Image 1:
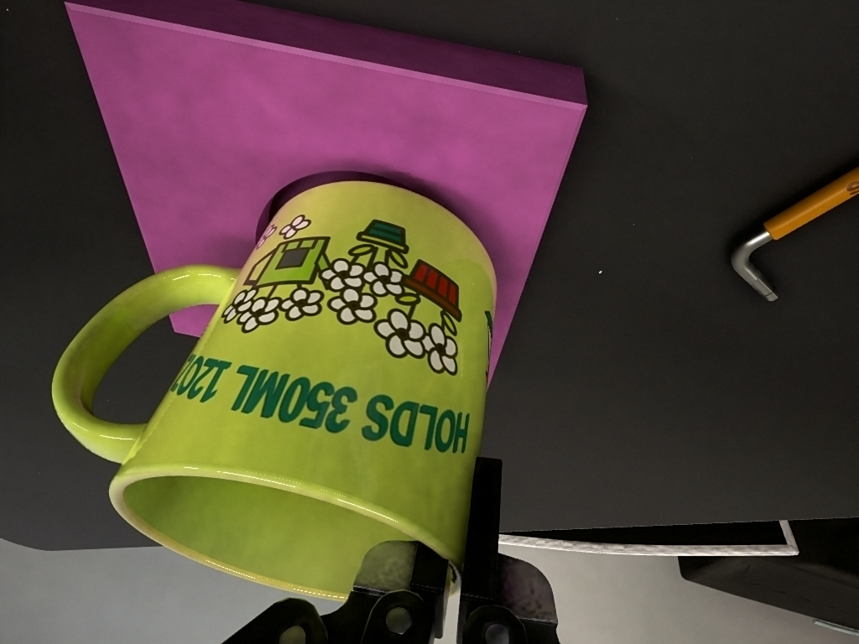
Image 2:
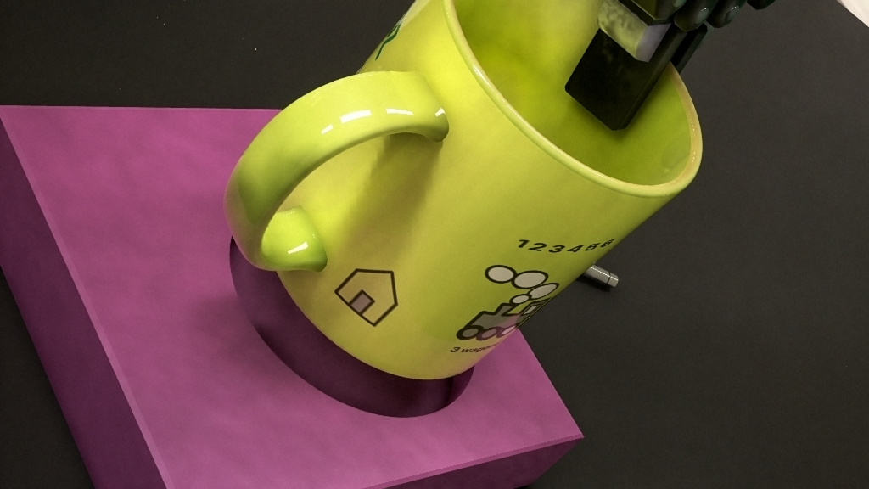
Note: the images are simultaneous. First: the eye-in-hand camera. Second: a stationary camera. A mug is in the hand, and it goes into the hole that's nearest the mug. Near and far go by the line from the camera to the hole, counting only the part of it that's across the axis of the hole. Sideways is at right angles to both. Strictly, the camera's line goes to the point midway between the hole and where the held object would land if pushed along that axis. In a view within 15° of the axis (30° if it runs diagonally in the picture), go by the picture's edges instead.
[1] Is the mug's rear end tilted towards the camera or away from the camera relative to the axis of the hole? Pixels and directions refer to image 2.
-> towards
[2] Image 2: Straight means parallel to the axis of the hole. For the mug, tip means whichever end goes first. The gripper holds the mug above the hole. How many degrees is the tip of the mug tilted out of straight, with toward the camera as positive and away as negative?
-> -2°
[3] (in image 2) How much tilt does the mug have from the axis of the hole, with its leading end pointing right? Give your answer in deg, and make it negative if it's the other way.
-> -3
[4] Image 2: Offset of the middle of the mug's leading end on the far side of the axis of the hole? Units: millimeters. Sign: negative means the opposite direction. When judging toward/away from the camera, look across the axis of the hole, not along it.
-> 10
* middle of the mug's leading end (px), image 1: x=380, y=278
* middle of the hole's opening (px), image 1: x=364, y=273
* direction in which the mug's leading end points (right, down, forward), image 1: [0.17, -0.74, 0.65]
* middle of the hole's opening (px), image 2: x=357, y=296
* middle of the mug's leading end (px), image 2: x=381, y=261
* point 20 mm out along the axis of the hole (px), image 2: x=391, y=256
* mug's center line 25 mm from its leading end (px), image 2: x=427, y=215
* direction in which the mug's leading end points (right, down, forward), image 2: [-0.56, 0.56, 0.61]
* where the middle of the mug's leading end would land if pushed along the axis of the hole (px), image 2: x=367, y=278
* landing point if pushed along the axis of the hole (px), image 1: x=385, y=264
